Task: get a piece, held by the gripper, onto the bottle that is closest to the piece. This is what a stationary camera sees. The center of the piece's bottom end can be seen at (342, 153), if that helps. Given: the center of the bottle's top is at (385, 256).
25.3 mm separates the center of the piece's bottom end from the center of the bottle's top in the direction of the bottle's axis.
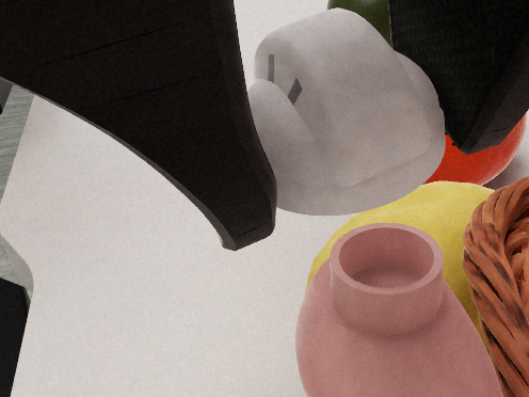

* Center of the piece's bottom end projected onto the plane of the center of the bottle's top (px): (348, 289)
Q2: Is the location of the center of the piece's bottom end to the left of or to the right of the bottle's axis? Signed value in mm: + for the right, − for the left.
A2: -6.3
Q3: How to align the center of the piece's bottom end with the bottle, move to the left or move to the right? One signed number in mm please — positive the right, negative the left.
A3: 6.3
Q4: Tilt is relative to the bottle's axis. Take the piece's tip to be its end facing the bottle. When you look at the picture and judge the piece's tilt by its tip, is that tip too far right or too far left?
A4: The tip is too far right.
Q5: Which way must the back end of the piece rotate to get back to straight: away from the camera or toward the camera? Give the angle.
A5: Away from the camera, 4°
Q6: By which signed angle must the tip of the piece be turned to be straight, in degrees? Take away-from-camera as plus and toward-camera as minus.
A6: -4°
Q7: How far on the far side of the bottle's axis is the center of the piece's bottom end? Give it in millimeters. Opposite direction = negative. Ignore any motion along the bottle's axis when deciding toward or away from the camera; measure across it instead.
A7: -8.3
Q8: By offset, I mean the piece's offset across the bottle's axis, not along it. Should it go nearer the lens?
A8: No
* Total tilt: 7 degrees
